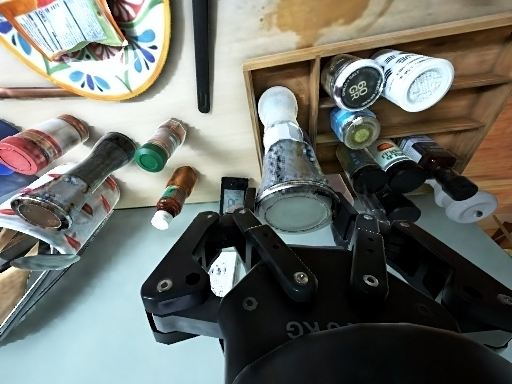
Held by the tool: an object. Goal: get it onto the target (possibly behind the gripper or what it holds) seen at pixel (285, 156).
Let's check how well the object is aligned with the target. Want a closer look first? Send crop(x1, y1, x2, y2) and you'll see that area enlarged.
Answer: crop(230, 100, 370, 240)
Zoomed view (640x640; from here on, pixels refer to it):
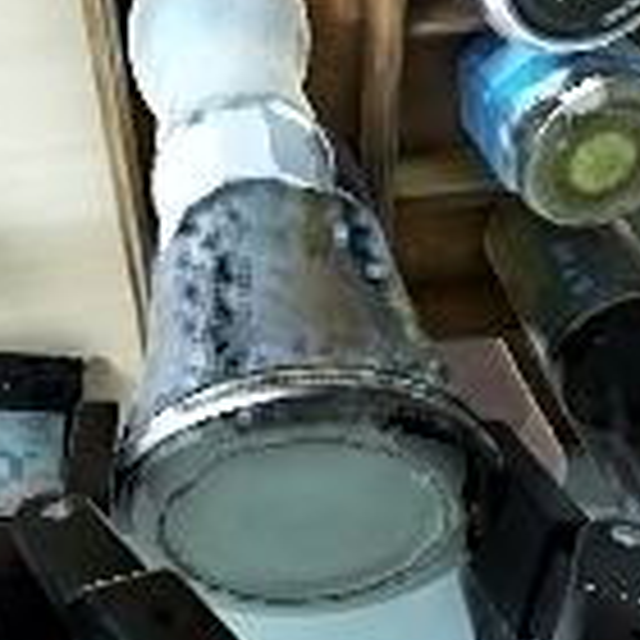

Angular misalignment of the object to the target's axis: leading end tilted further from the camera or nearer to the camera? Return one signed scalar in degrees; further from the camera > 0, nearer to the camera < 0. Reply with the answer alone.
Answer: -9

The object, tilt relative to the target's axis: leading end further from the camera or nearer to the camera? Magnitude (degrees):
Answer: nearer, 9 degrees

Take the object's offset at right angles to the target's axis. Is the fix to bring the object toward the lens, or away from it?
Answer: Away from the lens, 4 mm.

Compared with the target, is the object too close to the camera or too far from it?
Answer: Too close

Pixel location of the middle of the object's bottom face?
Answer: (272, 281)

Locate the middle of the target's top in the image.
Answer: (253, 256)

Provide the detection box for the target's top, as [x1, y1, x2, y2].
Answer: [161, 169, 345, 332]

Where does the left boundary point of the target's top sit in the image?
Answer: (163, 274)

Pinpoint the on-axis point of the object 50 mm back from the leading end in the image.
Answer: (294, 472)

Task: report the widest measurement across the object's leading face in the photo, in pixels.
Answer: 234 px

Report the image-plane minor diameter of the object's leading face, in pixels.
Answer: 174 px

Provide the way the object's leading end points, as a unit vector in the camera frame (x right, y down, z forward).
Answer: [0.04, -0.76, 0.65]

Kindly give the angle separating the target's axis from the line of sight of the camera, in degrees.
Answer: 31 degrees

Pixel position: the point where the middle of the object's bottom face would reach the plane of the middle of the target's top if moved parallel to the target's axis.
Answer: (264, 239)
